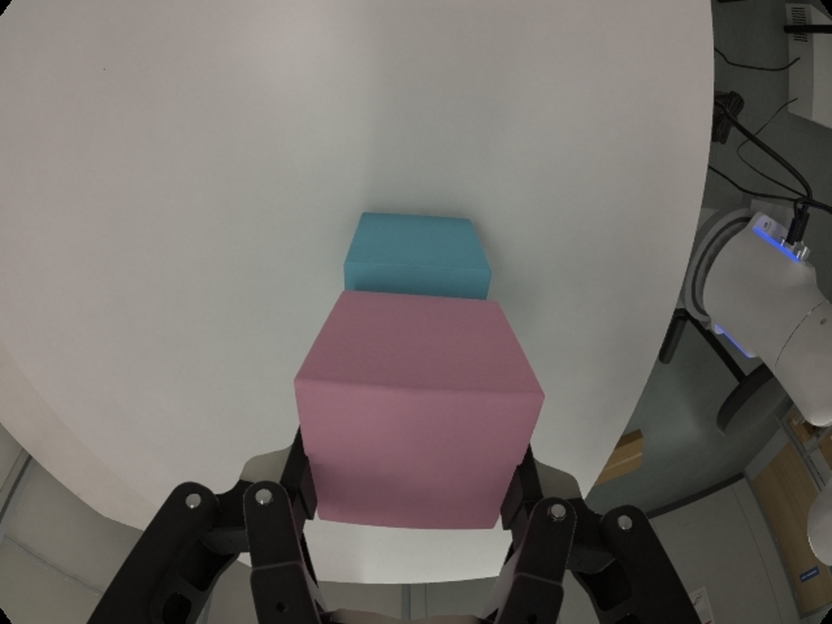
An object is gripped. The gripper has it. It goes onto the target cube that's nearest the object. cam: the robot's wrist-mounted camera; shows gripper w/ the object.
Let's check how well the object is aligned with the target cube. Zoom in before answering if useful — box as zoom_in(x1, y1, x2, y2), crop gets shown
zoom_in(140, 70, 590, 520)
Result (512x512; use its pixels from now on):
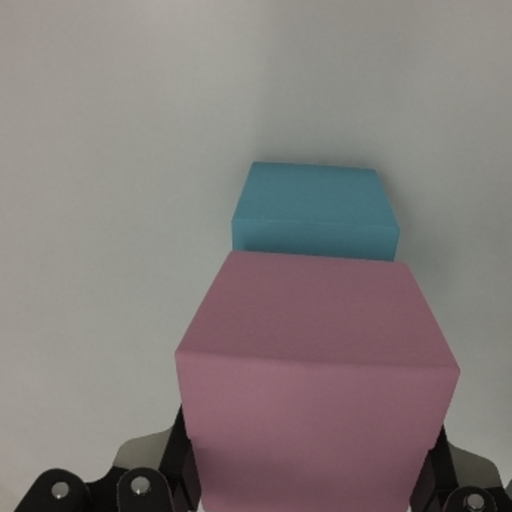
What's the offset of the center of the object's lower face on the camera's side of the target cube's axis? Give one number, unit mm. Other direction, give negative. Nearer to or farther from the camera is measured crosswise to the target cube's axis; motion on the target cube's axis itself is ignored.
-6.4
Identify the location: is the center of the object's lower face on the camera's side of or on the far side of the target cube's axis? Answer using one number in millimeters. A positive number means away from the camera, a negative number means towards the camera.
6.4
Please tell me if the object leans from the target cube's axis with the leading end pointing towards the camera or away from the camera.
Away
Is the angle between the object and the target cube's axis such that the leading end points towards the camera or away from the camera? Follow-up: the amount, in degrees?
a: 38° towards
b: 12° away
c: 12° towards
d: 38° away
b
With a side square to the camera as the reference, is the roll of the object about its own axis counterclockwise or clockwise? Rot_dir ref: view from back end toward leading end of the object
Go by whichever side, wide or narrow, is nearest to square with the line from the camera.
Clockwise
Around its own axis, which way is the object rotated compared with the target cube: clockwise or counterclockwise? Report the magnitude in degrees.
0°
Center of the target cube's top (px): x=310, y=292
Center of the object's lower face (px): x=312, y=332
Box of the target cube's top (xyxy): [229, 218, 402, 348]
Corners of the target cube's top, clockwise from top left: x=229, y=218, x=402, y=229, x=374, y=348, x=237, y=342
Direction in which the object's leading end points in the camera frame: [0.01, -0.41, 0.91]
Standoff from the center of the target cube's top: 15.6 mm
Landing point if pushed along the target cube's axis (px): x=312, y=304
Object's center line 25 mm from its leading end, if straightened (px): x=313, y=385
